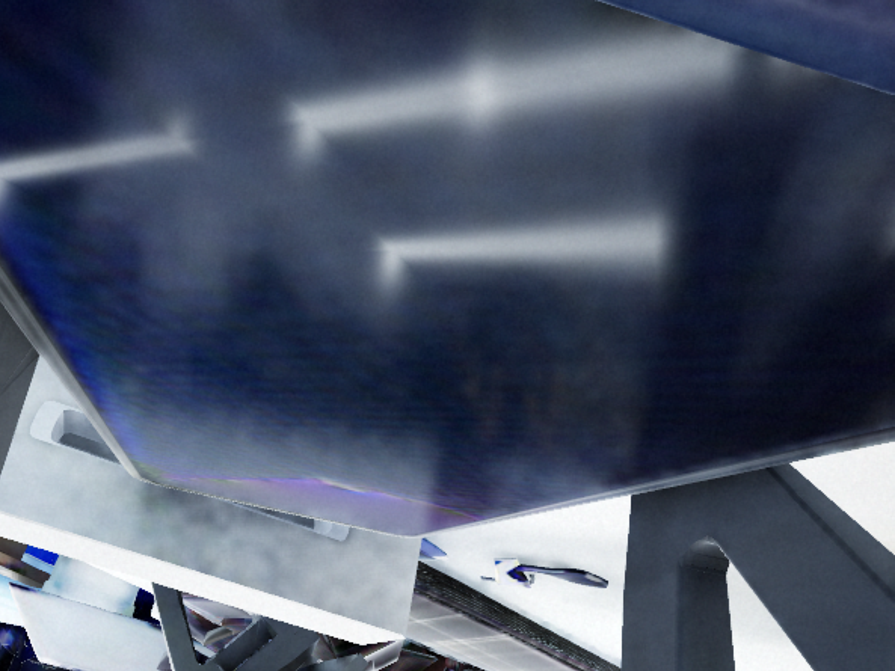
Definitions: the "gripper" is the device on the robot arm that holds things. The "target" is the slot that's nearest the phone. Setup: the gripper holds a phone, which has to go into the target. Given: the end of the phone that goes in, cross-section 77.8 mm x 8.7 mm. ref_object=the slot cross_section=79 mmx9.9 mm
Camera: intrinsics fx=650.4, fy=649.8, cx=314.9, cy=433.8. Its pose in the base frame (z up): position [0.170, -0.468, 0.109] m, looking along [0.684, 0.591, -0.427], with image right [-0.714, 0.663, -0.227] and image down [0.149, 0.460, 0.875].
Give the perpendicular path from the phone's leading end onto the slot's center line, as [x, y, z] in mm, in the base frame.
[9.6, -18.7, -1.1]
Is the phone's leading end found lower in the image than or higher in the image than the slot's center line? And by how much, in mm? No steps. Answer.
6.2 mm lower
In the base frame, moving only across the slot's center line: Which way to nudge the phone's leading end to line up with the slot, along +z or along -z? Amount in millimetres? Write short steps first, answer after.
Move right ≈ -20.2 mm, along [-0.44, 0.86, -0.24]
Move down in the image ≈ -6.2 mm, along [-0.11, 0.21, 0.97]
z: -20.2 × -0.24 + -6.2 × 0.97 = -1.2 mm
Answer: 1.2 mm -z
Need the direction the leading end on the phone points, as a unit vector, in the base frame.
[0.80, 0.56, -0.19]
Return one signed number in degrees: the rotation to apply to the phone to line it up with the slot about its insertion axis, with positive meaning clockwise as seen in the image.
5
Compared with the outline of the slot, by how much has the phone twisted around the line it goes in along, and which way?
Anticlockwise, 5°.
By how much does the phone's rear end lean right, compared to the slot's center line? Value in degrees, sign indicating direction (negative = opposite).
-10
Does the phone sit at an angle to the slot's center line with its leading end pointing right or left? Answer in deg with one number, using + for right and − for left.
10
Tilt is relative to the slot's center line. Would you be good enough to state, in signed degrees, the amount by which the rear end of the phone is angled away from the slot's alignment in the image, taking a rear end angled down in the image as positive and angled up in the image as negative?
+9°
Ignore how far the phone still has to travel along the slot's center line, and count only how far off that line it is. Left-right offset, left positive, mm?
-20.2 mm
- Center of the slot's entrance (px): (201, 473)
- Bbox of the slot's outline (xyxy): [51, 409, 335, 532]
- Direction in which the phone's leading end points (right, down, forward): [-0.16, 0.22, 0.96]
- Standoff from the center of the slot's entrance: 6.2 mm
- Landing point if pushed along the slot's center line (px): (272, 501)
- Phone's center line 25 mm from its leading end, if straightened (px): (308, 468)
